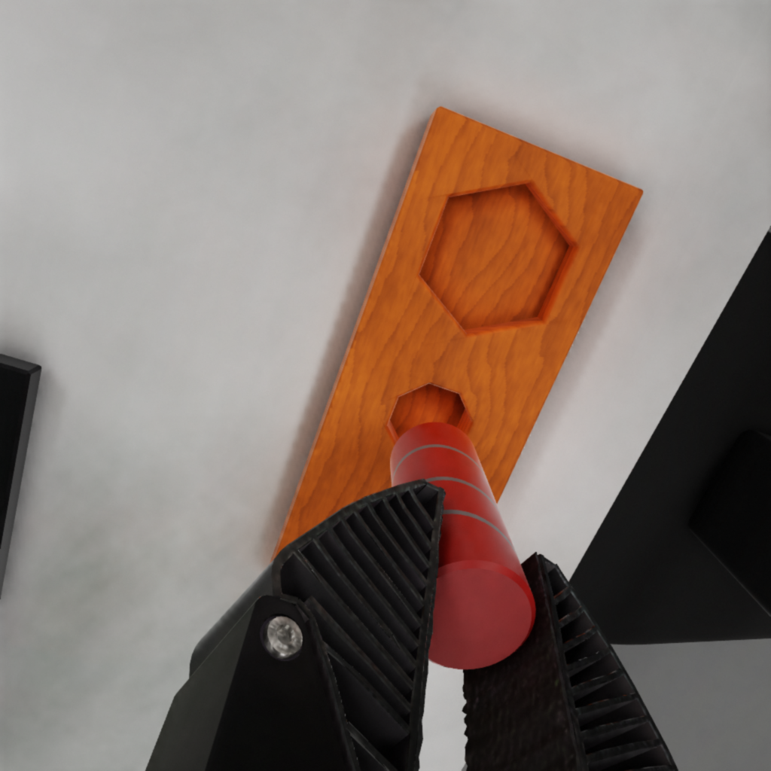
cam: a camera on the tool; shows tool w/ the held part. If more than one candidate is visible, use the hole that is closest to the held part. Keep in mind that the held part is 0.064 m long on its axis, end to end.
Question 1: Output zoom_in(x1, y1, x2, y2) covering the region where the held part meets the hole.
zoom_in(260, 300, 650, 690)
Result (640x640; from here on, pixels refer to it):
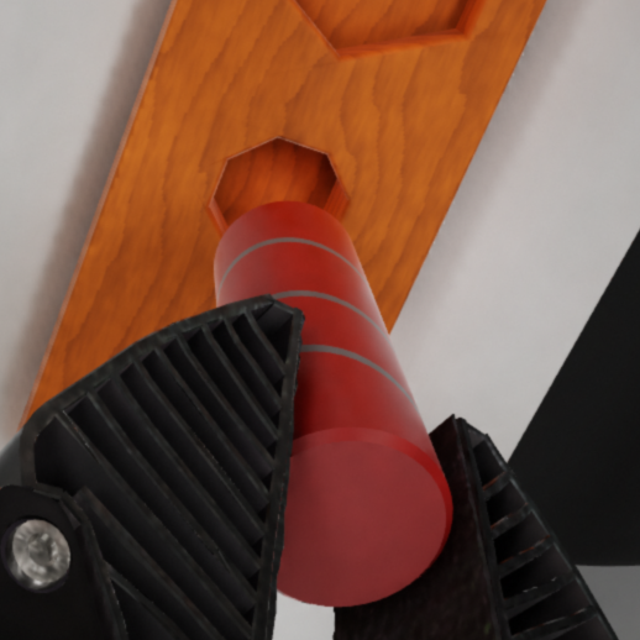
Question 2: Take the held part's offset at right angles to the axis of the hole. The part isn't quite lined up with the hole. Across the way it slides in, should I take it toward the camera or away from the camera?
away
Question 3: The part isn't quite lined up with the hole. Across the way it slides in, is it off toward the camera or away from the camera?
toward
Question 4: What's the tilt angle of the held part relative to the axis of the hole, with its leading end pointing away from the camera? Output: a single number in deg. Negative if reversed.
-1
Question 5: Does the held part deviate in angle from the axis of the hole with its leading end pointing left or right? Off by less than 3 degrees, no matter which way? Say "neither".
neither
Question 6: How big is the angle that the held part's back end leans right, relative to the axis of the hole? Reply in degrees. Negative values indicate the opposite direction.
-1
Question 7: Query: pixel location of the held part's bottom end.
[284, 264]
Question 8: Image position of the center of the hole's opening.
[279, 205]
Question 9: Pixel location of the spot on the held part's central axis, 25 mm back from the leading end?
[301, 340]
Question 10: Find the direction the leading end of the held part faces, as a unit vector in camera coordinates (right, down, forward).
[-0.03, -0.33, 0.94]
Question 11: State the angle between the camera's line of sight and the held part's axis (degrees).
27
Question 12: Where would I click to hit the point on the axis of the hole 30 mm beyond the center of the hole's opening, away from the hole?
[298, 269]
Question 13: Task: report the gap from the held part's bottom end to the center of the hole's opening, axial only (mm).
30.6
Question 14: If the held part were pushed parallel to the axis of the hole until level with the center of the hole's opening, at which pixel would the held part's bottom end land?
[267, 199]
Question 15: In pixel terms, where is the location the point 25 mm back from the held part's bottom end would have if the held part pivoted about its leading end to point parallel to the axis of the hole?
[303, 336]
